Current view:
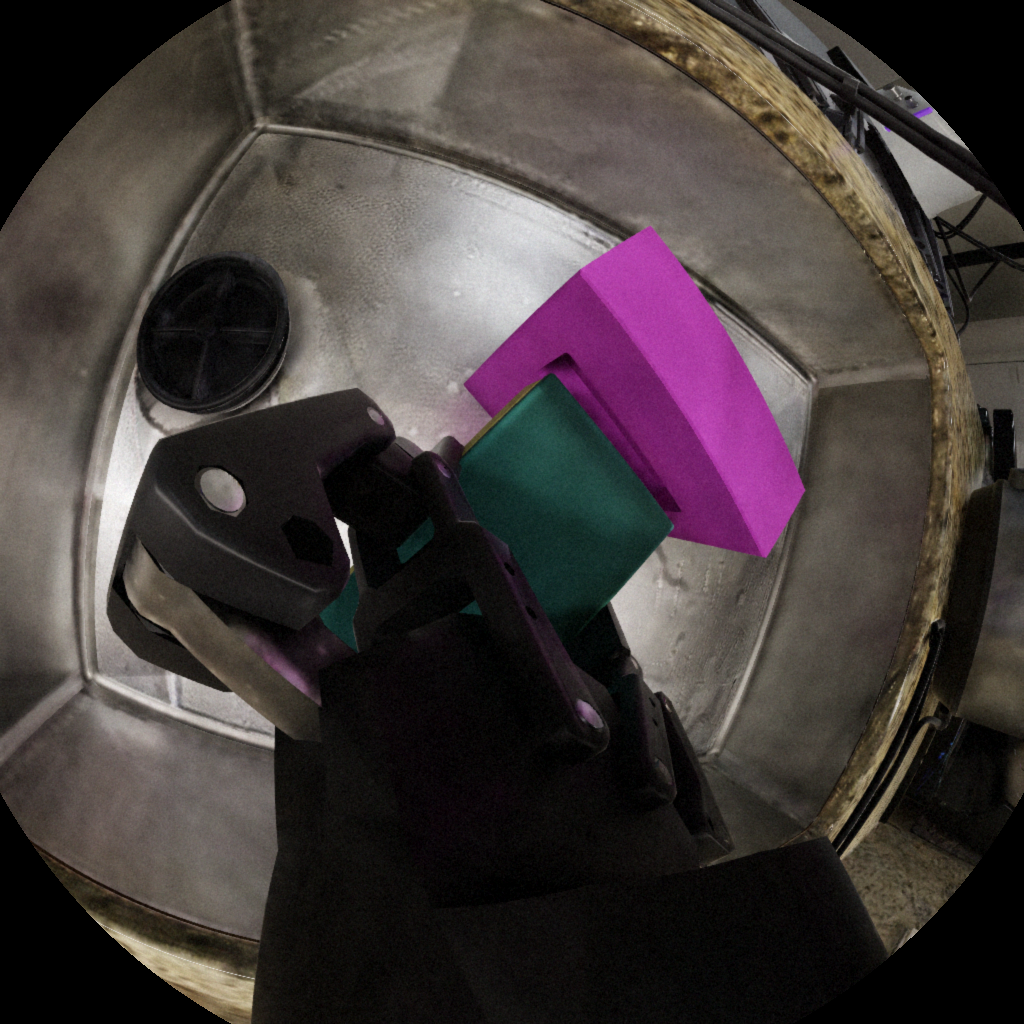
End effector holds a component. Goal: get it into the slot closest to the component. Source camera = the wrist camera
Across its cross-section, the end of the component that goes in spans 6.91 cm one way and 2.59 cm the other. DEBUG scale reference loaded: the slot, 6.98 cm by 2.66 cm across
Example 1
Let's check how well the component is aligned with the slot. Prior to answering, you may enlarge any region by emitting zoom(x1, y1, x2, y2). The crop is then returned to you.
zoom(440, 210, 770, 540)
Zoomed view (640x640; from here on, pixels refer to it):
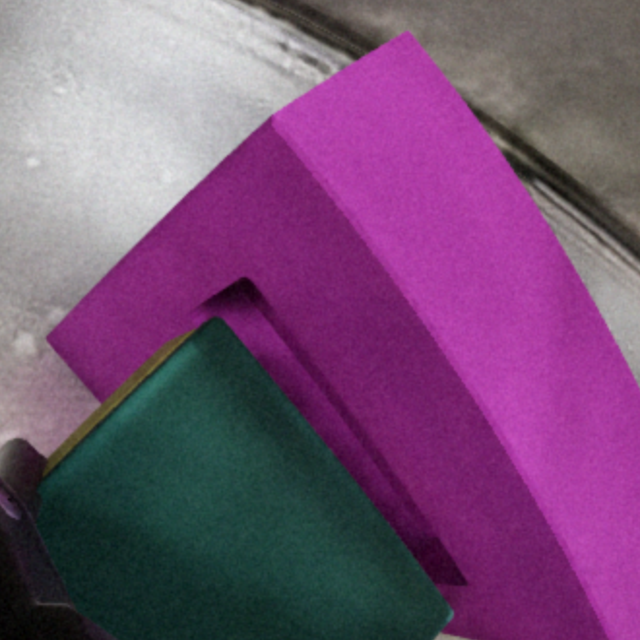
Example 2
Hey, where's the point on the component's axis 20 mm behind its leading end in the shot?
[244, 550]
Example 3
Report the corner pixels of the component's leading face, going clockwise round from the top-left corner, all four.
[170, 335], [220, 311], [462, 612], [388, 589]
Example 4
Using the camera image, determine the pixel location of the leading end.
[319, 470]
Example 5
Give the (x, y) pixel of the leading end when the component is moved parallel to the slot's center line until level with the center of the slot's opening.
[340, 448]
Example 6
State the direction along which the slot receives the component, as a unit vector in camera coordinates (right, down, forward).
[0.70, -0.70, 0.17]
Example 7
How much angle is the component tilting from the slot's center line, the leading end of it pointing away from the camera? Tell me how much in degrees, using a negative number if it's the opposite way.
-6
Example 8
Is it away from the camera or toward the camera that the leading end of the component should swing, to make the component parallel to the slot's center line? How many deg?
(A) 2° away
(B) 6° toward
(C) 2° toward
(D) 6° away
D
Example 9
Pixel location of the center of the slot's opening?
[332, 446]
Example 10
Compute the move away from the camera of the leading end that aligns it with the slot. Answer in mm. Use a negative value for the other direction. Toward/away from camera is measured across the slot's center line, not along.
2.1
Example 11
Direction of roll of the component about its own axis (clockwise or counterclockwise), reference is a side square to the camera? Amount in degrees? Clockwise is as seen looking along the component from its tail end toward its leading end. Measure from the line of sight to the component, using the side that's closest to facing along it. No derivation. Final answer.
Clockwise, 21°
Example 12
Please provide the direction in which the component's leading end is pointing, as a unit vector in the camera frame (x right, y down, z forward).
[0.69, -0.72, 0.07]
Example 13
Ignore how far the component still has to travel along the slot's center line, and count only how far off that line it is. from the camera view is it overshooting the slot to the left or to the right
to the right
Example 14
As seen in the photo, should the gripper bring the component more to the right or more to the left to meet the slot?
It should bring it more to the left.
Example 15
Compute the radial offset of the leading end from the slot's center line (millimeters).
2.4 mm
